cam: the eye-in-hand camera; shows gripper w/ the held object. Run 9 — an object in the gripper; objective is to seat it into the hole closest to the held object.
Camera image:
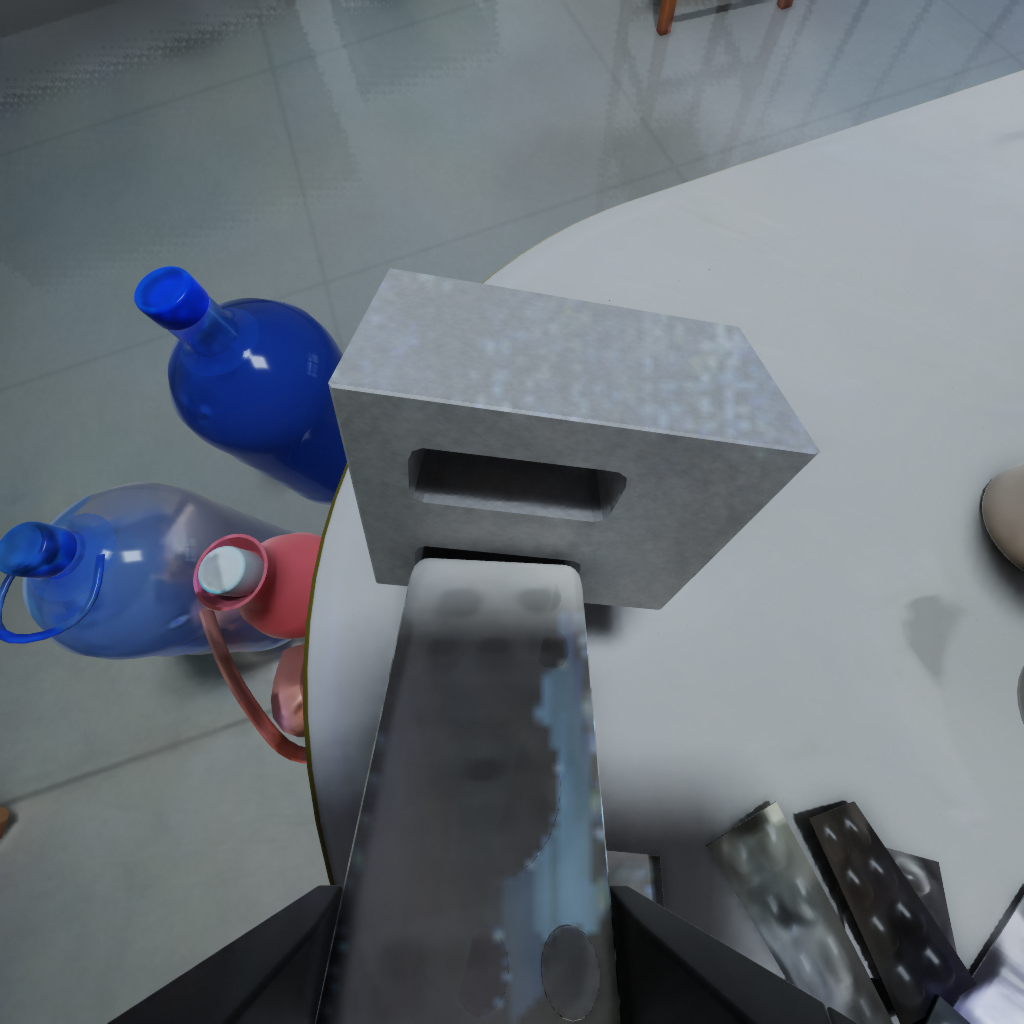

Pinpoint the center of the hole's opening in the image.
[497, 569]
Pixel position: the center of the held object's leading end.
[496, 571]
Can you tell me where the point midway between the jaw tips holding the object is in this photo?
[464, 926]
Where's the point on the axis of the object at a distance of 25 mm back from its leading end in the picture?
[490, 666]
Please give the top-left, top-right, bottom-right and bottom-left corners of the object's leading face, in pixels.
[417, 553], [576, 562], [567, 588], [424, 580]
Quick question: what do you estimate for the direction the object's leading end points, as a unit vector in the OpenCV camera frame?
[0.03, -0.77, 0.64]
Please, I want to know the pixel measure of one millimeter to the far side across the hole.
1.9
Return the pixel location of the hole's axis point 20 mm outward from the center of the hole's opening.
[492, 640]
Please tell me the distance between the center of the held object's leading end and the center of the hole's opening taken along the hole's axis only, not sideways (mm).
2
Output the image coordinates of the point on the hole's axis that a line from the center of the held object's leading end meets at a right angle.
[496, 576]
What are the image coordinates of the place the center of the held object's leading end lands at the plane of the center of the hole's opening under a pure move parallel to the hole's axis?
[497, 565]
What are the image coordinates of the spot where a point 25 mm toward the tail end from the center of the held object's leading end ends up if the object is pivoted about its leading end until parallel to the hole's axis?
[491, 667]
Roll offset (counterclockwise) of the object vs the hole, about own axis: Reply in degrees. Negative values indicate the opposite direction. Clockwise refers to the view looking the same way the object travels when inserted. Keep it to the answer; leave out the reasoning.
+6
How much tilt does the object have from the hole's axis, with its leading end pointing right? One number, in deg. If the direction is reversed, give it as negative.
0
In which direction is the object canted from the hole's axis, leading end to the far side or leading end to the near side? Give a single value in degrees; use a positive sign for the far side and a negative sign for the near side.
+1
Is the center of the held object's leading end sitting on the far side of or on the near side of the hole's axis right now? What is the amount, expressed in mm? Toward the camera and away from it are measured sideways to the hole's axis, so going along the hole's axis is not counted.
2 mm to the near side
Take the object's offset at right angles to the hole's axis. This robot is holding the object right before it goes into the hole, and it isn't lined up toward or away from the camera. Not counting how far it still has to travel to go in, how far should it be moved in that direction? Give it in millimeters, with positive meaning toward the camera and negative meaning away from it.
-2 mm
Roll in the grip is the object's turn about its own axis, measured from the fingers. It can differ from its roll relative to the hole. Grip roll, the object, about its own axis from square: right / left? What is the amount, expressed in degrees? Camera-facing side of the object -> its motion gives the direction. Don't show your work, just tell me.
5° left
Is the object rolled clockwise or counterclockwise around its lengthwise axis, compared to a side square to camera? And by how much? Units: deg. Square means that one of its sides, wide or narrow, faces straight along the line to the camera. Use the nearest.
1° counterclockwise
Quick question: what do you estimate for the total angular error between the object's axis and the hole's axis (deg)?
1
